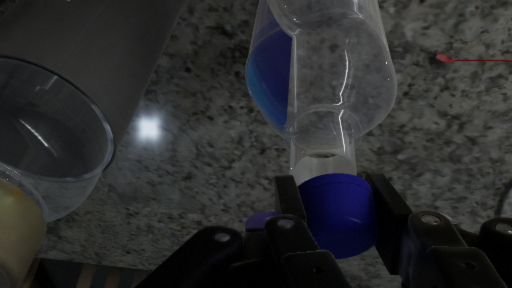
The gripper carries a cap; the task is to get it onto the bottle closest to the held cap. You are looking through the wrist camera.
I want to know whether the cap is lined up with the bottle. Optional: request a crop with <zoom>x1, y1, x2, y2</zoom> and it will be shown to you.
<zoom>220, 90, 390, 260</zoom>
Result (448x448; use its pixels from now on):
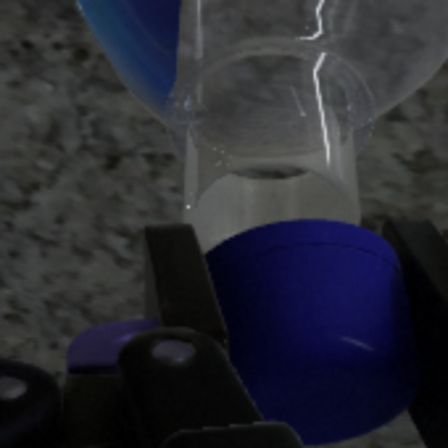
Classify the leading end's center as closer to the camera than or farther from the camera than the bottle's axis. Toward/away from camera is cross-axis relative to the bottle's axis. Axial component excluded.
Farther
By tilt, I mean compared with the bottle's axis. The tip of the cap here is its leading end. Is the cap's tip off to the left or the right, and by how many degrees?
The left, 6°
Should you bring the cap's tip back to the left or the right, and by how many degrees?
The right, 6°
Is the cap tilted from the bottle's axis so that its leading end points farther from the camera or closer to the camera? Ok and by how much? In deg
7° closer
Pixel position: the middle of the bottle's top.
[270, 218]
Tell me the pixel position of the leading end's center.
[292, 279]
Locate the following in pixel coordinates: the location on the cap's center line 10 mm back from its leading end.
[302, 341]
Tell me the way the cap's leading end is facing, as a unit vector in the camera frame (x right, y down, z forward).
[-0.03, -0.77, 0.64]
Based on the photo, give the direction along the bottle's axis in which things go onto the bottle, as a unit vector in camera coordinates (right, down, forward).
[0.09, -0.69, 0.72]
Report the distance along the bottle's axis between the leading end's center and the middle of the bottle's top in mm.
7.2 mm
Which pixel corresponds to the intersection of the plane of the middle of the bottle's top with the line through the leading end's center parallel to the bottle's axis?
[290, 241]
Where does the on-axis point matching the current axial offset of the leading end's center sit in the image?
[271, 257]
